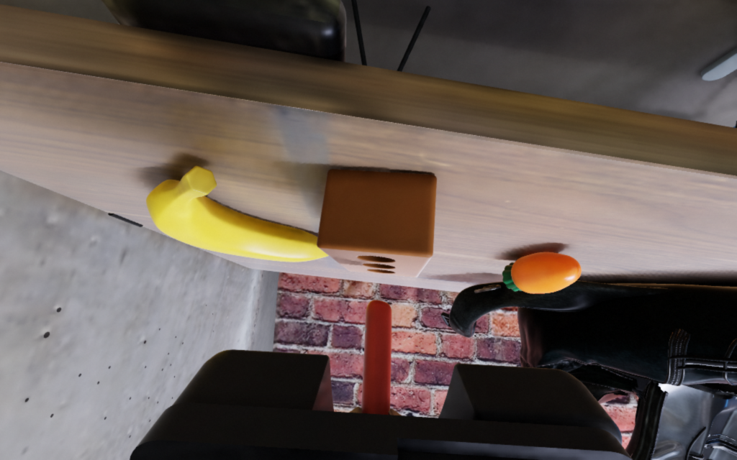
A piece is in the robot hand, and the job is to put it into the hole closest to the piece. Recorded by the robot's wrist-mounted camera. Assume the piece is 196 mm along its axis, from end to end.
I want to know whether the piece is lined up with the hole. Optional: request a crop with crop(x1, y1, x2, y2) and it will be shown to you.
crop(300, 230, 480, 410)
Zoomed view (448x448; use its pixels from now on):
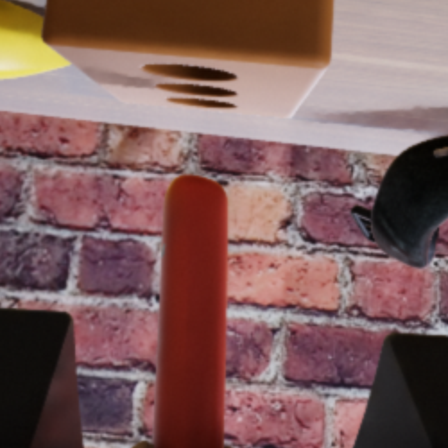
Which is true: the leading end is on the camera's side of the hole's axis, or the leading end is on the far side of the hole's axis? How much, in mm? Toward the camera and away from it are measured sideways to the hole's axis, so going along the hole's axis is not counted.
Hard to tell from this view: somewhere between 12 mm to the camera's side and 2 mm to the far side. A closer look or another angle would help.
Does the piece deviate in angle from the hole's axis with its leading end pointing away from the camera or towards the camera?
Away
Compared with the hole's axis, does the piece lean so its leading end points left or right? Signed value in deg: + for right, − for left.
1
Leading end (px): (196,182)
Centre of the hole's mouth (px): (195,89)
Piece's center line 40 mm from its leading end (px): (175,357)
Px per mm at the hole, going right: 4.1
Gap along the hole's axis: 22 mm
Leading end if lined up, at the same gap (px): (187,181)
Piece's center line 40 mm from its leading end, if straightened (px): (179,363)
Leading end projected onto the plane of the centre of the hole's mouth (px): (204,90)
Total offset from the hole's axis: 2 mm
